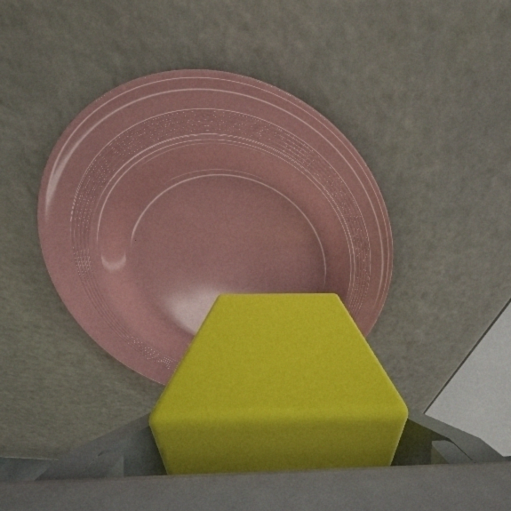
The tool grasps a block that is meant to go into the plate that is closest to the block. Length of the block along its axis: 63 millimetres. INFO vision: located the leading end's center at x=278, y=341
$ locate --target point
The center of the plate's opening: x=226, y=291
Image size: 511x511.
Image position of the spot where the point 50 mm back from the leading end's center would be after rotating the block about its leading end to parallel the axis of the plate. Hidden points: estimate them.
x=279, y=444
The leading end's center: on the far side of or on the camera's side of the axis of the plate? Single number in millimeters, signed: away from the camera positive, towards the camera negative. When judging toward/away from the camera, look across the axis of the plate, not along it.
+12
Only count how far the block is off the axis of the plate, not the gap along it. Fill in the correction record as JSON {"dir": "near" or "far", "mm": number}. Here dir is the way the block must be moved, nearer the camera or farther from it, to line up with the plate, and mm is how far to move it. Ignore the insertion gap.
{"dir": "near", "mm": 12}
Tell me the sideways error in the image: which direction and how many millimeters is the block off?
Right, 34 mm
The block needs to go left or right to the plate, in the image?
Left
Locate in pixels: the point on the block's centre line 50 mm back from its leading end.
x=280, y=439
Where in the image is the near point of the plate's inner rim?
x=251, y=87
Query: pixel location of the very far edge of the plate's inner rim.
x=213, y=395
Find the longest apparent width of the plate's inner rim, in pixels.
354 px
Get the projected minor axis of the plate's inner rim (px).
304 px
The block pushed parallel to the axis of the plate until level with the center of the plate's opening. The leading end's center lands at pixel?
x=278, y=316
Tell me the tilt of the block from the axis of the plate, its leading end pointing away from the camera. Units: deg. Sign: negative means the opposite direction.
+3
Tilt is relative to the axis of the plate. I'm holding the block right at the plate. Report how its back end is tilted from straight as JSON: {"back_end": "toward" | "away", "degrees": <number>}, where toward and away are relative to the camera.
{"back_end": "toward", "degrees": 3}
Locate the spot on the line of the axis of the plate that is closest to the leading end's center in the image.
x=216, y=313
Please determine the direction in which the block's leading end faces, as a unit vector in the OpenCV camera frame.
[-0.04, -0.39, 0.92]
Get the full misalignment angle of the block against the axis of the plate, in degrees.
3 degrees
